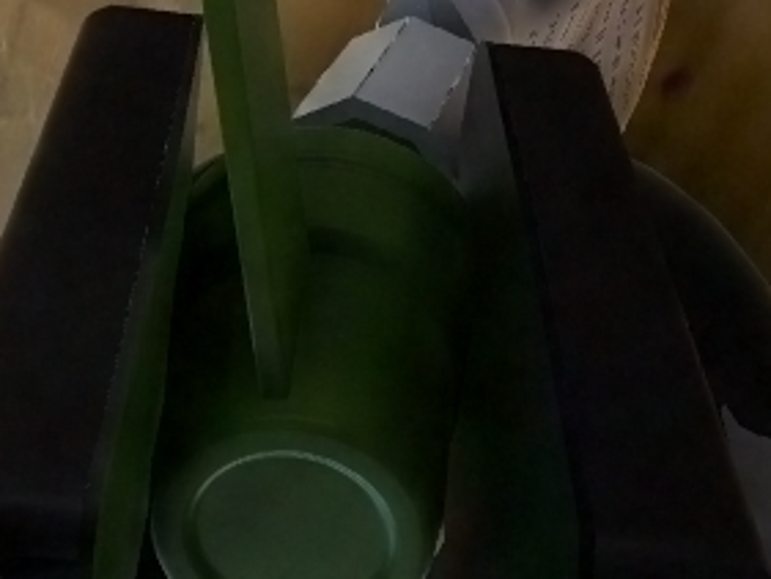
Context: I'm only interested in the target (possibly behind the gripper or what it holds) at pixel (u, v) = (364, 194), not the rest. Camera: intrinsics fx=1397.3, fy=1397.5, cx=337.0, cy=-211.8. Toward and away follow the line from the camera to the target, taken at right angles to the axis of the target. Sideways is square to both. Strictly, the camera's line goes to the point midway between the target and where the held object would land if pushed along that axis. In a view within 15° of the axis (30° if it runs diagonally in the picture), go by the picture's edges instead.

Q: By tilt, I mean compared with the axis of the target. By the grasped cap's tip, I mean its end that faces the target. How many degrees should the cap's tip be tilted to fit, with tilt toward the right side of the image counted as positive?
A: 13°
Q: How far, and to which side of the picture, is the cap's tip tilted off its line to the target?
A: 13° to the left
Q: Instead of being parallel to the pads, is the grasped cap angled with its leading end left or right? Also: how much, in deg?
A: 5° right
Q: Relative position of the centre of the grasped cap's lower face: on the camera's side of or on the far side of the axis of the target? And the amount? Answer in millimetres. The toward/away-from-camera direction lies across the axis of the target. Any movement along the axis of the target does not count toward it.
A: 2 mm to the far side
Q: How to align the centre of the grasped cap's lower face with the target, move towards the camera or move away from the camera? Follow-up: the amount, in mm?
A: 2 mm towards
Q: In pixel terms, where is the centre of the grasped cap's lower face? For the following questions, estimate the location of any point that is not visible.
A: (328, 260)
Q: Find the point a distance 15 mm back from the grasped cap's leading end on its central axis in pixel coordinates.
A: (298, 454)
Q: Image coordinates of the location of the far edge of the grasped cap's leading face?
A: (262, 375)
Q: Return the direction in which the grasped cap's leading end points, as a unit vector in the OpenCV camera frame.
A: [0.09, -0.29, 0.95]
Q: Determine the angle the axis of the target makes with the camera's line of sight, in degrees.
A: 35
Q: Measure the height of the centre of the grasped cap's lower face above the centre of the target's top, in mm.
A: 4
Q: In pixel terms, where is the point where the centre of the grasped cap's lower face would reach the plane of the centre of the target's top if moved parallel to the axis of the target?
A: (351, 222)
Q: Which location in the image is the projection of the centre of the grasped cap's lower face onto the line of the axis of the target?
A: (342, 231)
